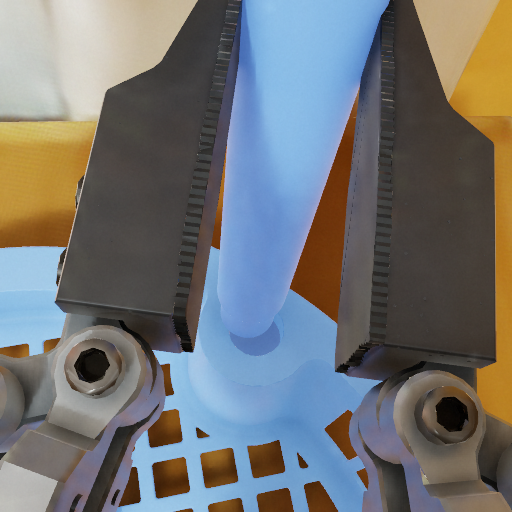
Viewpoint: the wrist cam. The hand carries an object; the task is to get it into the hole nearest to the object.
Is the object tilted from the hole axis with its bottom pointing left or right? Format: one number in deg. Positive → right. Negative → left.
-1
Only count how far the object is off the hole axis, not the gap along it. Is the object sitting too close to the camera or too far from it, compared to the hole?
Too far
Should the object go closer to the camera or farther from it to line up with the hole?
Closer
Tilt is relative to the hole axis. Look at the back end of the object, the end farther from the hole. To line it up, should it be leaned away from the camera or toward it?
Toward it
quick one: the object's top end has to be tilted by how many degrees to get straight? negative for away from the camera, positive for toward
+3°
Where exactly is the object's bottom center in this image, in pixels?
(247, 313)
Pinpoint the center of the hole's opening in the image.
(256, 328)
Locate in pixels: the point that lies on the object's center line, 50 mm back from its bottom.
(260, 247)
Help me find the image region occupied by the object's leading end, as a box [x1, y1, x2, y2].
[220, 288, 273, 338]
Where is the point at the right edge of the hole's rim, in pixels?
(283, 333)
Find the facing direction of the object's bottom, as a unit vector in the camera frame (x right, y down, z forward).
[-0.08, 0.43, 0.90]
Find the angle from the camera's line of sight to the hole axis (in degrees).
16°
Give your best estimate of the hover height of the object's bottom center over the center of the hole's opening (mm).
3.6 mm
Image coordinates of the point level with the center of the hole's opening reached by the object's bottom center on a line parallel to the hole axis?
(246, 316)
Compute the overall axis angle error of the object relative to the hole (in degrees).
3°
